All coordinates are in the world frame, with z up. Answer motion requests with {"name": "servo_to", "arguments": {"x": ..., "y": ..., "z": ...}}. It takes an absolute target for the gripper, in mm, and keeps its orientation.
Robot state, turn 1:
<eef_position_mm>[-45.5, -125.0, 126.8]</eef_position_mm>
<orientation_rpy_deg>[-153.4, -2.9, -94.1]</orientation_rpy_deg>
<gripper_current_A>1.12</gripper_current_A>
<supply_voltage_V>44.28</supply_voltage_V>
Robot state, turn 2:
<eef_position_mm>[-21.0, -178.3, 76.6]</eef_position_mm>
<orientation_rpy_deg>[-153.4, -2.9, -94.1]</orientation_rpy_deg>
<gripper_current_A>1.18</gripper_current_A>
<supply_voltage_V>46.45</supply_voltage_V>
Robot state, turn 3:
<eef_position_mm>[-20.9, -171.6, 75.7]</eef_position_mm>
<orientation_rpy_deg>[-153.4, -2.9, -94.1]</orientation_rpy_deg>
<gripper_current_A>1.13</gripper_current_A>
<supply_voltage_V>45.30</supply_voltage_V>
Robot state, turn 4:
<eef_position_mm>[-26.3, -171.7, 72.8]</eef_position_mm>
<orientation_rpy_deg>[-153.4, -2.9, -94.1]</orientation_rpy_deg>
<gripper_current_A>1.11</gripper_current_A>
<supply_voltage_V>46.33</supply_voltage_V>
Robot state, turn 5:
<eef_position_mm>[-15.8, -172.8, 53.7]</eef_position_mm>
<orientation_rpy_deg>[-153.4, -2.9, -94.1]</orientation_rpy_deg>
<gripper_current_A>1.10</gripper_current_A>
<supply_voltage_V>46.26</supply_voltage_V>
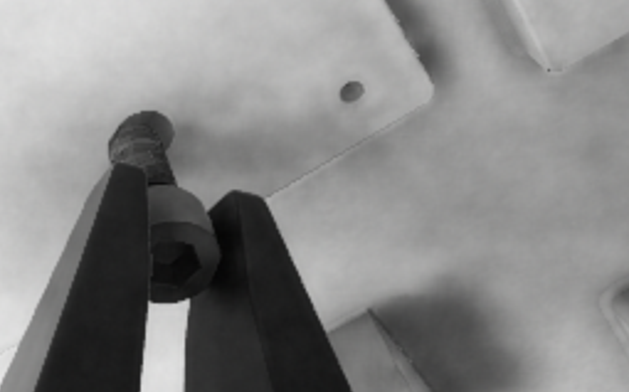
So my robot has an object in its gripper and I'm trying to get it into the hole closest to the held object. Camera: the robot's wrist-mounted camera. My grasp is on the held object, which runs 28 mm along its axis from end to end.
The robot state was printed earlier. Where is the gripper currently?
[-15.8, -172.8, 53.7]

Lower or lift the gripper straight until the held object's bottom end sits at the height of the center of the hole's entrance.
{"name": "servo_to", "arguments": {"x": -15.8, "y": -172.8, "z": 52.2}}
